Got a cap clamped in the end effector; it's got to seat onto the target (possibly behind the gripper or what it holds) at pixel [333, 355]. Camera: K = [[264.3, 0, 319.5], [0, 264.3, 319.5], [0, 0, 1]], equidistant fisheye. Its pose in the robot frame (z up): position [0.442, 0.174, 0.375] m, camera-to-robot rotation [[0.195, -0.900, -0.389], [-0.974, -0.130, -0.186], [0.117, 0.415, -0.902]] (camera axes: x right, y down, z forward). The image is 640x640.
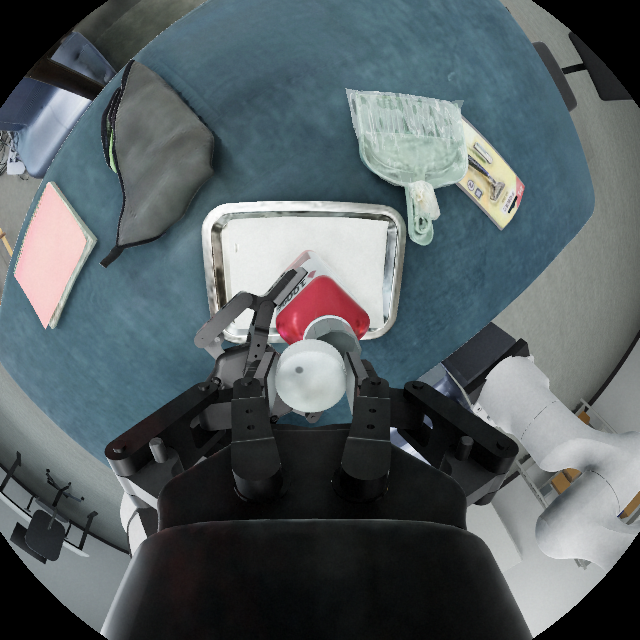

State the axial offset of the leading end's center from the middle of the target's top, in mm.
3.9

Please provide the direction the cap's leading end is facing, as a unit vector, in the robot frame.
[-0.10, -0.09, -0.99]

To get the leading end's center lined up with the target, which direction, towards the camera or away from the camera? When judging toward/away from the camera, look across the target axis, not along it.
towards

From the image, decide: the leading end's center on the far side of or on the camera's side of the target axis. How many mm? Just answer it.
4.2 mm to the far side

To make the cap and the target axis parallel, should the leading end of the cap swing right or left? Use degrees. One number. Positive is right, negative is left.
-3

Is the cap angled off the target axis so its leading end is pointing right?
yes

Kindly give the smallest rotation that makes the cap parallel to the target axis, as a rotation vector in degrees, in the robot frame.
[5, -6, 0]

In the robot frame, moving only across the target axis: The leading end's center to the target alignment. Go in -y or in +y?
-y

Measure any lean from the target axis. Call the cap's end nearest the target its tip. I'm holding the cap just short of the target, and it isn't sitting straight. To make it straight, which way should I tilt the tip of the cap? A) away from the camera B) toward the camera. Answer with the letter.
B

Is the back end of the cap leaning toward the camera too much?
Yes

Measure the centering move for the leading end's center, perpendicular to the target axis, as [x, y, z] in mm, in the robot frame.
[9.7, -13.0, 0.0]

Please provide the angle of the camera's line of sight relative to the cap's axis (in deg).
29

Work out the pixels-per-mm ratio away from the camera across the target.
1.4

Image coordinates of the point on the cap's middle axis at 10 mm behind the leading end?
(311, 377)

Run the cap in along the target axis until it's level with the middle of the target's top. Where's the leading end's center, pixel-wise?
(310, 365)

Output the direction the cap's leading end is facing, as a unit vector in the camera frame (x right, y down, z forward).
[-0.05, -0.31, 0.95]

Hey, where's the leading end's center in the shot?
(310, 369)
